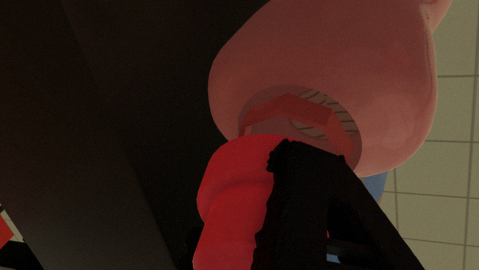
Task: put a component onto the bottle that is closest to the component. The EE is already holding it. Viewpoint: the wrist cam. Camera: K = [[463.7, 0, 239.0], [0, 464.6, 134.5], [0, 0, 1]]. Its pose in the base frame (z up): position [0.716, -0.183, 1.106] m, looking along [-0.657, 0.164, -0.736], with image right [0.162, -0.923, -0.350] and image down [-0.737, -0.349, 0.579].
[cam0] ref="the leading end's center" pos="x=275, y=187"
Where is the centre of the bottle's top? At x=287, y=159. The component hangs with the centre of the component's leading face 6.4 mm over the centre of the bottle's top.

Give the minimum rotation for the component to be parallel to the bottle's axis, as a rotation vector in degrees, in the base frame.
[-8, 3, 0]
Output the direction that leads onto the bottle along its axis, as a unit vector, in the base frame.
[0.00, 0.00, -1.00]
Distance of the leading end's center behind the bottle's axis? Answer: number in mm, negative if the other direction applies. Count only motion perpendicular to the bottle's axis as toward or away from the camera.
4.6
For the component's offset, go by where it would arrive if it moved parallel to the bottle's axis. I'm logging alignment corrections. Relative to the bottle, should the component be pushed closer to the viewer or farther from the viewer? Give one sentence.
It should be pushed closer to the viewer.
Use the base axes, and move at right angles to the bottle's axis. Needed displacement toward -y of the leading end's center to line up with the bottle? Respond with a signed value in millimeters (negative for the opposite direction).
0.4
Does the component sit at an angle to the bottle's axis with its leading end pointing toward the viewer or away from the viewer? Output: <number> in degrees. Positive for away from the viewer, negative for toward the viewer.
-3
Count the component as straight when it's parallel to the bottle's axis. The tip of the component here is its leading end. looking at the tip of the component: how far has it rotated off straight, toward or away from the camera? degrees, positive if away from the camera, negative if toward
-3°
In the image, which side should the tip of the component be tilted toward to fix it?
Right
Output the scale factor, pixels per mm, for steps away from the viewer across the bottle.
2.9
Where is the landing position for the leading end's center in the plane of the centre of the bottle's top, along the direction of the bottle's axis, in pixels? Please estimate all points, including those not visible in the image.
x=282, y=171
